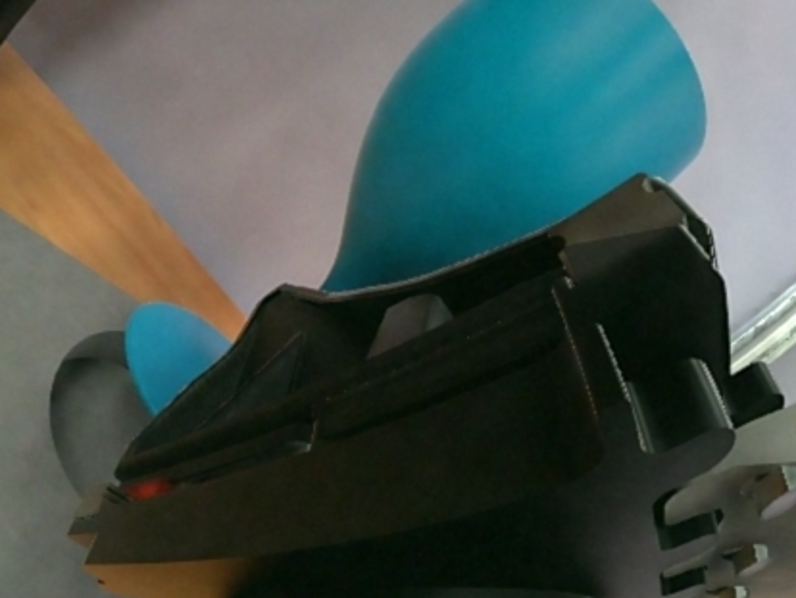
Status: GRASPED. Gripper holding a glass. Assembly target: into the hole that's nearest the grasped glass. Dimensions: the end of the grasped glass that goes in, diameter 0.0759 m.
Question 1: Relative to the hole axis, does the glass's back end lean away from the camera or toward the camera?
Away
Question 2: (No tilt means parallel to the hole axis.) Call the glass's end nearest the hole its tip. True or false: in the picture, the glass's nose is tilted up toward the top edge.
False
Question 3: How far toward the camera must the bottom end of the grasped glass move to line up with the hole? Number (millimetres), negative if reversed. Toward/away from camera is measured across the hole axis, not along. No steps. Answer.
7
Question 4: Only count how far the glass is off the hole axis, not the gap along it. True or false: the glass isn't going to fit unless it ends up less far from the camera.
True
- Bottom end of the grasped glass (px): (215, 395)
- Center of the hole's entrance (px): (150, 431)
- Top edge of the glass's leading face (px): (150, 305)
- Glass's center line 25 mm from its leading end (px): (272, 350)
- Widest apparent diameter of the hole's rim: 225 px
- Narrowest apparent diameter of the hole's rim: 164 px
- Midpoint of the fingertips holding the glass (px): (311, 300)
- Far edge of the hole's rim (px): (211, 398)
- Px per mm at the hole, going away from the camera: 2.0
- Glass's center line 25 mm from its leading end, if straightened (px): (274, 362)
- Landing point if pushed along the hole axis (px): (163, 423)
